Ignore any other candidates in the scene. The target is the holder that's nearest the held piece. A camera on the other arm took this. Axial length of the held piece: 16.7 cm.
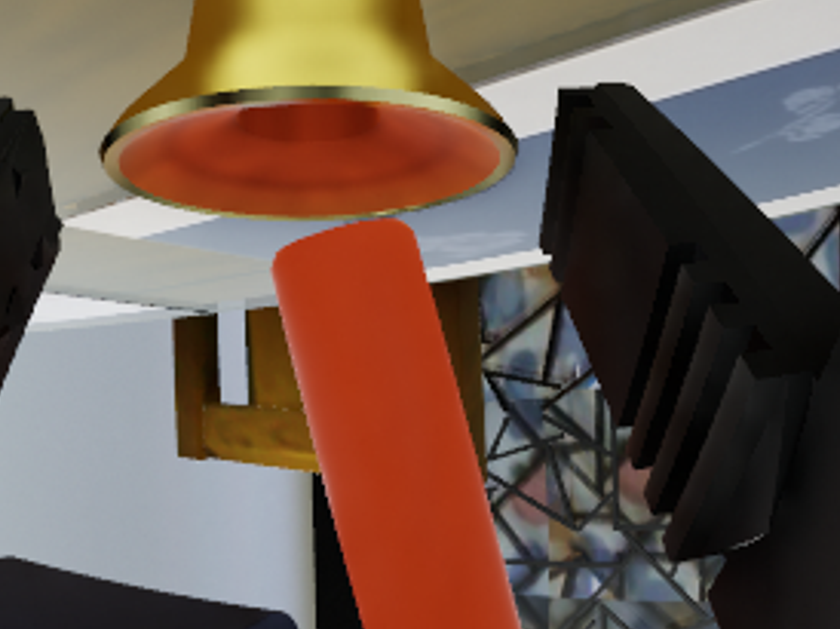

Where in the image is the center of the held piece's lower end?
(339, 240)
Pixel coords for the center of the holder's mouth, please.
(309, 175)
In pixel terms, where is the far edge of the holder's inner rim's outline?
(312, 217)
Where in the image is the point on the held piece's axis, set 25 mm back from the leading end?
(422, 553)
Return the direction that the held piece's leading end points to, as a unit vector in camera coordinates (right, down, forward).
[-0.25, -0.92, 0.31]
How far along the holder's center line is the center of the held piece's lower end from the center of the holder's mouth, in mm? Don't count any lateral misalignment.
6.4 mm
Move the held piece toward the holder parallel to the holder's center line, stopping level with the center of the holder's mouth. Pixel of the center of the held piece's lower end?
(337, 162)
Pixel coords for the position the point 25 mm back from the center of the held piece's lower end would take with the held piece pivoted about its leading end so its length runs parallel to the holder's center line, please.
(348, 564)
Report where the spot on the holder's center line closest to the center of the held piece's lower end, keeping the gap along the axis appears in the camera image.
(310, 250)
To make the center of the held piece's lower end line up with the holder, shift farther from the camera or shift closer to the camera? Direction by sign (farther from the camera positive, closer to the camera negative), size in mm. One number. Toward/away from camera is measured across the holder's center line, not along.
+3.5
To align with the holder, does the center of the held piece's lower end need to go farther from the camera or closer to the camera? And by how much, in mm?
Farther, 3.5 mm
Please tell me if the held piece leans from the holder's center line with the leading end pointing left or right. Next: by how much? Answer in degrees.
Left, 13°
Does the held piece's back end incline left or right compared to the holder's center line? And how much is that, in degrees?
Right, 13°
